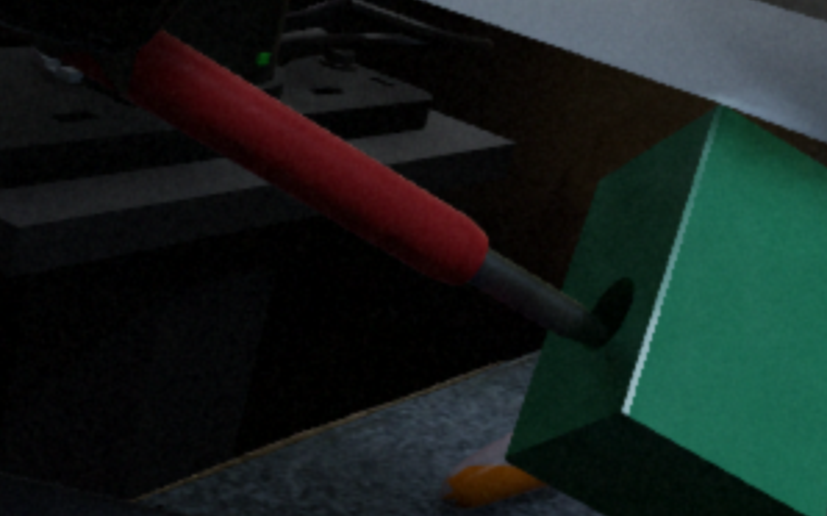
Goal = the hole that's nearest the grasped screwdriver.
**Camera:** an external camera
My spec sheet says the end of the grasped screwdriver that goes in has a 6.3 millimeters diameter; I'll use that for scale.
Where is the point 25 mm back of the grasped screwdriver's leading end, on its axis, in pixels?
x=397, y=216
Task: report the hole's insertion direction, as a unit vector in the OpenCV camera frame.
[0.86, 0.47, 0.18]
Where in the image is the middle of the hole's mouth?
x=608, y=314
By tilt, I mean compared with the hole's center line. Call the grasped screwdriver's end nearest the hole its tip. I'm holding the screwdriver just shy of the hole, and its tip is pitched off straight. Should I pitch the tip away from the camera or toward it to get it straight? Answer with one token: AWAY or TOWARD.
TOWARD
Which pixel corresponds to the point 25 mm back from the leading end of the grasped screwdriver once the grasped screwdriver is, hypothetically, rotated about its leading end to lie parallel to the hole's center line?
x=381, y=213
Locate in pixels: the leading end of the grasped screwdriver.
x=601, y=338
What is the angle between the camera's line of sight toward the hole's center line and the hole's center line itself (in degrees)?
68
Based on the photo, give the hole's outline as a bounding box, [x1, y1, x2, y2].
[582, 277, 634, 352]
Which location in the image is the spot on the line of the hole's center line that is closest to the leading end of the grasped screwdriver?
x=598, y=309
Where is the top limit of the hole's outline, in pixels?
x=629, y=277
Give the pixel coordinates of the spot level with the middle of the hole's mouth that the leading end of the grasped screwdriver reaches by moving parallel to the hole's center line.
x=611, y=344
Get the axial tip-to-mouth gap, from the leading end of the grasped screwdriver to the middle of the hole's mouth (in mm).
1.1
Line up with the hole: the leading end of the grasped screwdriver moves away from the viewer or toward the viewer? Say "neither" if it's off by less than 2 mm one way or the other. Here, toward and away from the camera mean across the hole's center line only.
Away
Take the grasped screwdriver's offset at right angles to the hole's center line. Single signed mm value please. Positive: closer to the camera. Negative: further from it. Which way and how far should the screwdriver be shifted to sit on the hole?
-4.5
